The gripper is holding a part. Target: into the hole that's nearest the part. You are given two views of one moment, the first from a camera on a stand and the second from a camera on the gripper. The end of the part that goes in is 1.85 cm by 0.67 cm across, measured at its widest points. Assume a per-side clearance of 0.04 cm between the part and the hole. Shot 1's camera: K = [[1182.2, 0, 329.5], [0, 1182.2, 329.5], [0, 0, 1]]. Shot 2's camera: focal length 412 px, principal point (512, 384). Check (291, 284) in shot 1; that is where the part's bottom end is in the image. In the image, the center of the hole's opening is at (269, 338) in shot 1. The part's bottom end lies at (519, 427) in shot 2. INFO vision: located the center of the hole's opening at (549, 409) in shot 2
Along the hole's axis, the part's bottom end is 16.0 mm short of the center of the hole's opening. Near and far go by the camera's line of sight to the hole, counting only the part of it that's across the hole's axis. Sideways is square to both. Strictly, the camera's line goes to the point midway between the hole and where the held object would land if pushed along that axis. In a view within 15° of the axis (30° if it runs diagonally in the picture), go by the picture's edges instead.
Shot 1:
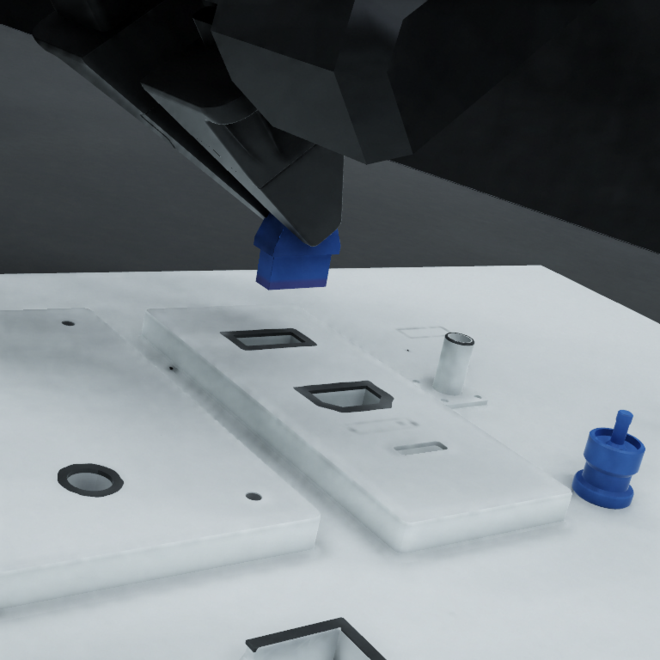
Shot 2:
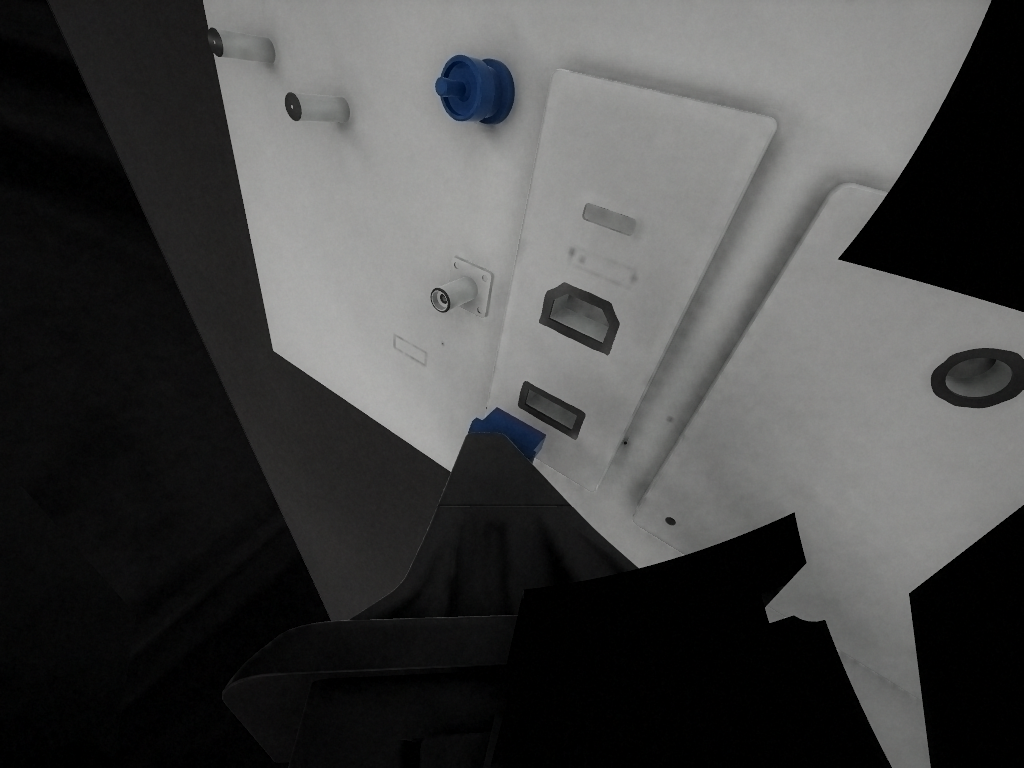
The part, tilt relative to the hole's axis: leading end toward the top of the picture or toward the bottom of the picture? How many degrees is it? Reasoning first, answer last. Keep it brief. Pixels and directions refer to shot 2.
Leading end at (519, 427)
10 mm back along its center line: (502, 445)
If it were straight, that would be at (501, 444)
The difference has a component of 1.1 px toward the bottom of the picture
At about 3.33 px/mm, that's 1.1 / 3.33 = 0.3 mm
Its rear end leans asin(0.3 / 10) = 2° that way, so its leading end points toward the top of the picture
=> Up, 2 deg
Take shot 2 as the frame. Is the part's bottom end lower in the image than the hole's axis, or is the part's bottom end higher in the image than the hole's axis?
Higher
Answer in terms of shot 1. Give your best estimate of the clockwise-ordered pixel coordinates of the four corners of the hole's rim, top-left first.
(232, 335), (291, 332), (306, 342), (246, 346)
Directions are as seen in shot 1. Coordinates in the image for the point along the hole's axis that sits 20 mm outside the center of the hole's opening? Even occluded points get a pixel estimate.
(283, 269)
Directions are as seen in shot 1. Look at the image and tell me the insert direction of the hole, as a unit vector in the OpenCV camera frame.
[-0.20, 0.92, 0.33]
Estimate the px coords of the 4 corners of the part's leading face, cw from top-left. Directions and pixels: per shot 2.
(496, 406), (546, 434), (541, 449), (493, 421)
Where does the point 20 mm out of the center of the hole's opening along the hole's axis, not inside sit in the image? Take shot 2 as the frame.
(519, 440)
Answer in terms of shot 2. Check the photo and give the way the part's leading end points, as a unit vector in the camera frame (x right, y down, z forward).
[0.51, -0.45, 0.73]
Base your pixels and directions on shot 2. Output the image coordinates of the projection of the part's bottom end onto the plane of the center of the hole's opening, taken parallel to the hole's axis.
(543, 404)
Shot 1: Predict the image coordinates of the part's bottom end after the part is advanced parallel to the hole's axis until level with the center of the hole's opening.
(279, 339)
